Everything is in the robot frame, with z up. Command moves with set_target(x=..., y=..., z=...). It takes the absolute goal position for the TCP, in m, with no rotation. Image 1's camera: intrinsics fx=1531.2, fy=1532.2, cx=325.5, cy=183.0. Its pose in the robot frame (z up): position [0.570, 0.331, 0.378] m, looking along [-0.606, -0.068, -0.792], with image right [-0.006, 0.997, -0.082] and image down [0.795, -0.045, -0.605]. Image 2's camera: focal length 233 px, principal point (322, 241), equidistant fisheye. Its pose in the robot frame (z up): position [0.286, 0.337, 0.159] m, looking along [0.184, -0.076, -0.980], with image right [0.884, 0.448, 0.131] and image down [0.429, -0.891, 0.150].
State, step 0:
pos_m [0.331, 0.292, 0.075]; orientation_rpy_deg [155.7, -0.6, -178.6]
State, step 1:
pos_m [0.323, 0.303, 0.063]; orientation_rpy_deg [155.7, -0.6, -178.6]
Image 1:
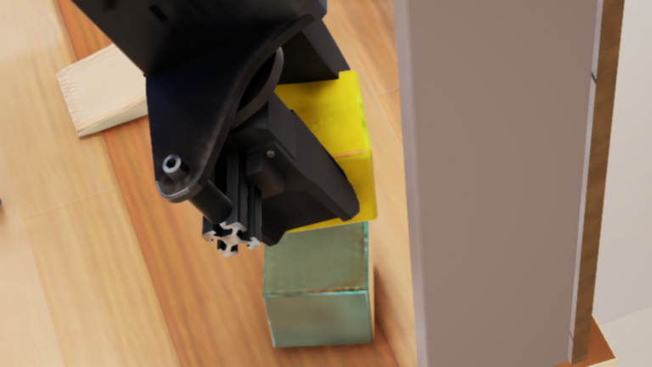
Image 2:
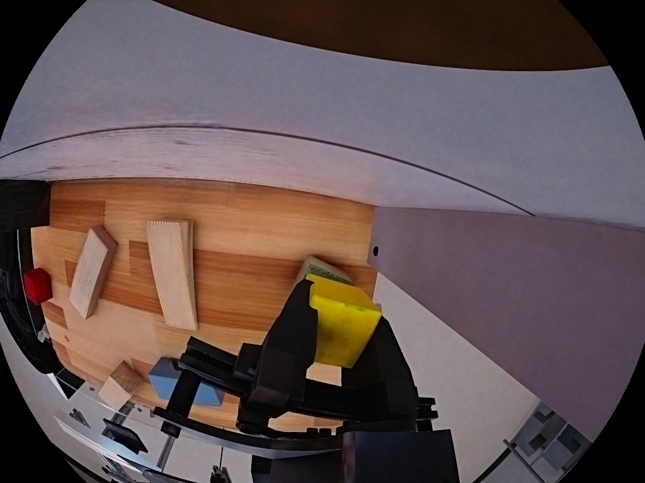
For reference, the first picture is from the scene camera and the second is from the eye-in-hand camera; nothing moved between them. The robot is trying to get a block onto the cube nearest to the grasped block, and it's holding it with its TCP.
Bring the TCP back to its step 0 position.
set_target(x=0.331, y=0.292, z=0.075)

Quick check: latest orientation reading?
[155.7, -0.6, -178.6]

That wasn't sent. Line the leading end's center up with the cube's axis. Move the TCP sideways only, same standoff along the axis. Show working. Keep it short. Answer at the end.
Now at [0.323, 0.303, 0.063]
Move by [0.003, -0.003, 0.000]
x: 0.323 + 0.003 = 0.326
y: 0.303 - 0.003 = 0.300
z: 0.063 + 0.000 = 0.063
Answer: set_target(x=0.326, y=0.300, z=0.063)

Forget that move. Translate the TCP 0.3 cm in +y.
set_target(x=0.323, y=0.306, z=0.063)
